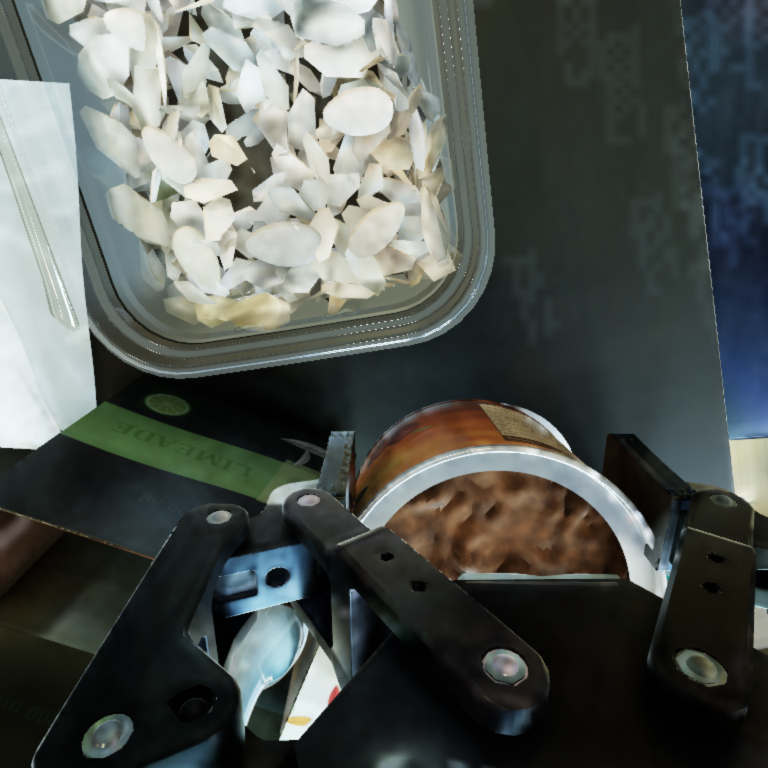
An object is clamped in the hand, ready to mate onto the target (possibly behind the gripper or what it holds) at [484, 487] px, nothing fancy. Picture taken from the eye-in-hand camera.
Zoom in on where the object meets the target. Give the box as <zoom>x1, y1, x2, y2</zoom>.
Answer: <zoom>210, 290, 640, 720</zoom>
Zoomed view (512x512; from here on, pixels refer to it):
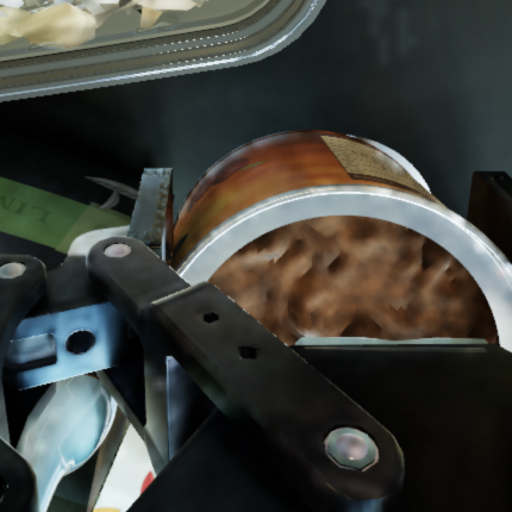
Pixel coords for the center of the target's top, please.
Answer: [326, 235]
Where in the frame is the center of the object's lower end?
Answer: [304, 262]
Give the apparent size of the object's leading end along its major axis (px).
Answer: 273 px
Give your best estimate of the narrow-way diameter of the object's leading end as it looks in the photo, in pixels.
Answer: 255 px
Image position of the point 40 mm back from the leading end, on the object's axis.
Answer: [325, 328]
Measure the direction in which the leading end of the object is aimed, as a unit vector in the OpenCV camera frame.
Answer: [0.02, -0.17, 0.98]
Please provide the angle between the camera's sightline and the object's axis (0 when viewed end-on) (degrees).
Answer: 25°
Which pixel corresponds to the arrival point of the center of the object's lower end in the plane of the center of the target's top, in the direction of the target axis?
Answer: [299, 241]
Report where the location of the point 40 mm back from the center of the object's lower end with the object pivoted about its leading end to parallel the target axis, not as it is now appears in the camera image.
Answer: [324, 353]
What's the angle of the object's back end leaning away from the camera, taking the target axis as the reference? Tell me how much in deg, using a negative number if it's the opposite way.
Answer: -10
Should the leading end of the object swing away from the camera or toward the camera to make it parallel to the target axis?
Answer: Toward
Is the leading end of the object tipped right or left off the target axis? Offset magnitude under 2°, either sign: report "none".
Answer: Left
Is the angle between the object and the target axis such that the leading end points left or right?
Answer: Left
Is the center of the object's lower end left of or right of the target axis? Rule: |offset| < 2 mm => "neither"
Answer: Left
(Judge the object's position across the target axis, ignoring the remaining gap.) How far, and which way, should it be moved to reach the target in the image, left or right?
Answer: 9.2 mm right
